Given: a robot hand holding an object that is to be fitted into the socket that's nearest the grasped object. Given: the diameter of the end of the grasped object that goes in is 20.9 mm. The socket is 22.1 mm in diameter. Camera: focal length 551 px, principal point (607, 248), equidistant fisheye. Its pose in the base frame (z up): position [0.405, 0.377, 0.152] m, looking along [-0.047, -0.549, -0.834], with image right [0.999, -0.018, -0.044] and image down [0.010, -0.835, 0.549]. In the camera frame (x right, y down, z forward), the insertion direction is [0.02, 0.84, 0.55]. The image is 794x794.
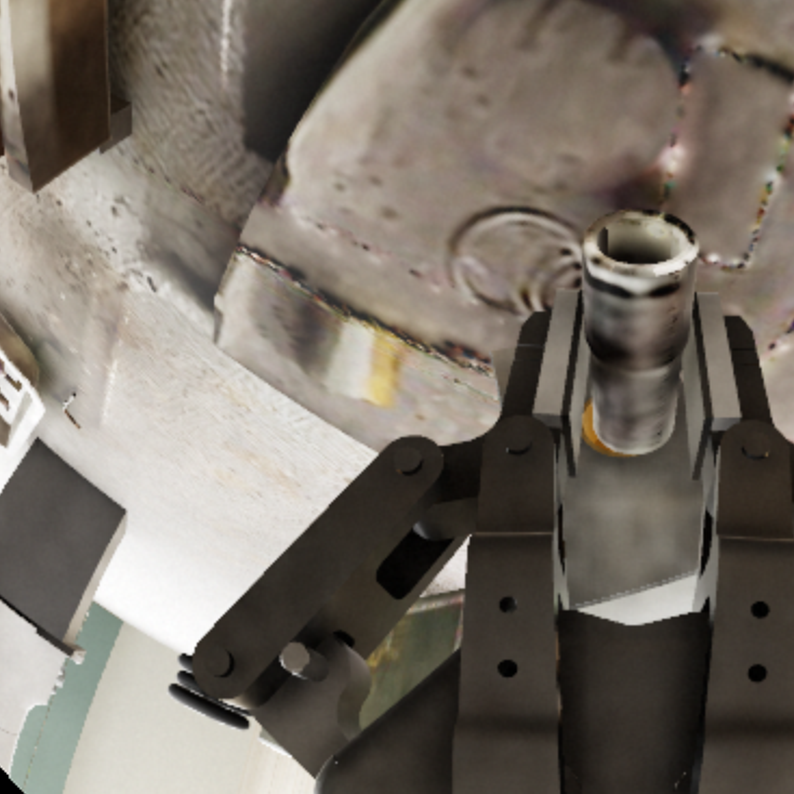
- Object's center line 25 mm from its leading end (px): (636, 358)
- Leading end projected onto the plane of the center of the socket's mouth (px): (633, 435)
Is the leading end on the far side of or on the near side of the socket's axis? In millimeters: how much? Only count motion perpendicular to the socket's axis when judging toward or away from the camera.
Near side, 5.1 mm
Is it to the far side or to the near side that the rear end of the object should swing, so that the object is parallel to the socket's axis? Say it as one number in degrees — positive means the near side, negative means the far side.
-1
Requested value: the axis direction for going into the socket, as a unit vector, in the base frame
[0.00, -1.00, 0.00]
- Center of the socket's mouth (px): (623, 420)
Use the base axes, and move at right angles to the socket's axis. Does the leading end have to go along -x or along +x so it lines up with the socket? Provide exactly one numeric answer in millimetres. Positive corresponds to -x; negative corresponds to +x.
2.8
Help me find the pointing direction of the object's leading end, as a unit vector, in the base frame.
[-0.01, -1.00, -0.02]
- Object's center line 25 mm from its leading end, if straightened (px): (634, 357)
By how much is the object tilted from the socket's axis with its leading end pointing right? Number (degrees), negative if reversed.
-1
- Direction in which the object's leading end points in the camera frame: [0.01, 0.82, 0.57]
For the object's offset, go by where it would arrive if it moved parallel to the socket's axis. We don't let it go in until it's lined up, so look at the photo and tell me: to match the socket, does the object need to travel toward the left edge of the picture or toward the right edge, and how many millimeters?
Toward the left edge, 2.7 mm
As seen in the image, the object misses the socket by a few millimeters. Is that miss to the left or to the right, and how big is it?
To the right, 2.7 mm
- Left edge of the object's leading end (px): (593, 423)
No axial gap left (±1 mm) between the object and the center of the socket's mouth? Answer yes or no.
No
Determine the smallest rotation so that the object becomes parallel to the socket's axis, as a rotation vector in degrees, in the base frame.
[-1, 0, 1]
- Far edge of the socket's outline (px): (623, 390)
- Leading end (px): (633, 424)
